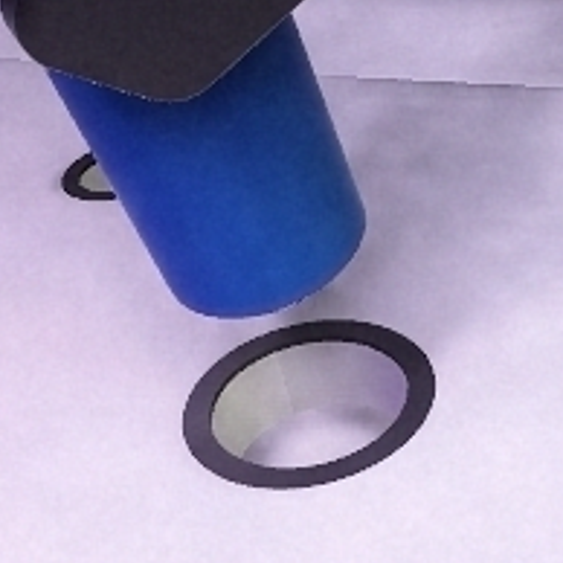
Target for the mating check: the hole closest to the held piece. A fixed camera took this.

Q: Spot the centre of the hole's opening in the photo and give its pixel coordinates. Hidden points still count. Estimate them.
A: (308, 398)
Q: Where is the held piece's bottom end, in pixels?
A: (267, 246)
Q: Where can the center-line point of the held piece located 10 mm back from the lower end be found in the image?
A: (217, 140)
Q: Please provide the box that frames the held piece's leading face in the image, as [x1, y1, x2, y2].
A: [167, 176, 367, 323]
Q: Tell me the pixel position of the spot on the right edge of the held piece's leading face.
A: (365, 209)
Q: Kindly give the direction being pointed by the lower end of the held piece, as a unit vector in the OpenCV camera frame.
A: [0.23, 0.57, 0.79]
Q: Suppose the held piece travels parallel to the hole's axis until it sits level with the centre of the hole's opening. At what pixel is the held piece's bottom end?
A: (309, 400)
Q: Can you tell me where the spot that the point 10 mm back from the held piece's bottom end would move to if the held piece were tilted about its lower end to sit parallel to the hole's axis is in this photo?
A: (234, 127)
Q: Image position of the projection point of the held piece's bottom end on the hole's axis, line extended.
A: (266, 244)
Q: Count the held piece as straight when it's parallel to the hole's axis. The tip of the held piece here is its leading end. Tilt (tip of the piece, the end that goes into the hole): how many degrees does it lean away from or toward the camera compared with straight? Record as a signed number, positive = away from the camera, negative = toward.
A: 6°
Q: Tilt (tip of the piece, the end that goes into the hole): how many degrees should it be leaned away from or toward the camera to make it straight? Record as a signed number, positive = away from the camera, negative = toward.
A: -6°
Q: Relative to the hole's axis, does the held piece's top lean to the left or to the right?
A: Left
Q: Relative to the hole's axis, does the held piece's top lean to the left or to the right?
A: Left
